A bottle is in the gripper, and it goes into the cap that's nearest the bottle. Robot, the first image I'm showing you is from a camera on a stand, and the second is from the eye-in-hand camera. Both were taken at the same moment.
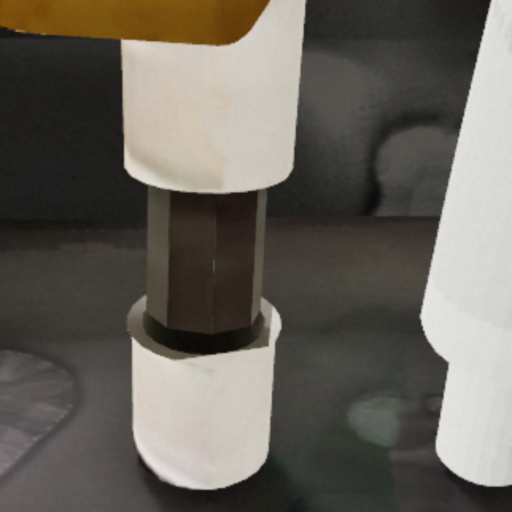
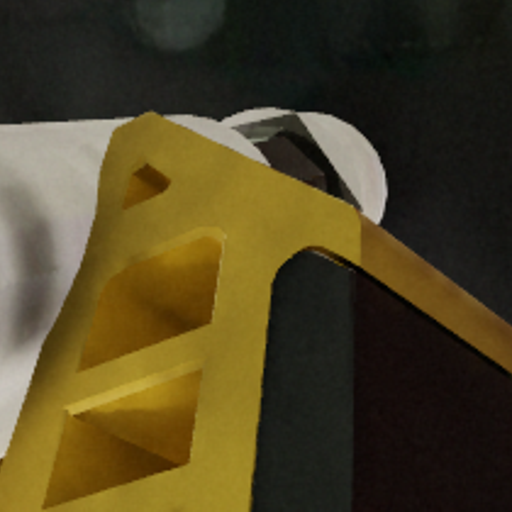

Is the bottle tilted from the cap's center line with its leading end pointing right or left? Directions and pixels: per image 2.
right

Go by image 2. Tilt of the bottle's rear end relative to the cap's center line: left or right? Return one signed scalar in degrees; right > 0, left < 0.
-8

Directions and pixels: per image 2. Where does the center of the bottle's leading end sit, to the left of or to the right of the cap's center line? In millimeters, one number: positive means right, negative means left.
0.0

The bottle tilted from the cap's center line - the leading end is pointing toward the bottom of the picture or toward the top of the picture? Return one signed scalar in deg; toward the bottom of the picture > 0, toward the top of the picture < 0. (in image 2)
-3

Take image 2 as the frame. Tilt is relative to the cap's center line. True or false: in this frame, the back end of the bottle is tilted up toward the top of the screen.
False
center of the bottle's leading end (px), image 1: (203, 311)
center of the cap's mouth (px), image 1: (203, 321)
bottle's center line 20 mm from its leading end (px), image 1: (206, 184)
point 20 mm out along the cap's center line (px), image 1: (207, 203)
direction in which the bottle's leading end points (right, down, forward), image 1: [-0.03, 0.91, 0.42]
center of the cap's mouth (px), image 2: (268, 201)
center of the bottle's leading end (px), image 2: (265, 202)
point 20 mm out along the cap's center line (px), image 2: (226, 212)
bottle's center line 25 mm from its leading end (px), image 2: (178, 229)
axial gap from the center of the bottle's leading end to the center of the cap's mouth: 1.9 mm
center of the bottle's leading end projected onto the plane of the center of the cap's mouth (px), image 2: (268, 201)
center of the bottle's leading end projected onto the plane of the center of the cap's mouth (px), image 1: (203, 321)

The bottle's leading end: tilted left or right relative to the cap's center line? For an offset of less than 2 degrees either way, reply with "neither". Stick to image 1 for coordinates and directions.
neither
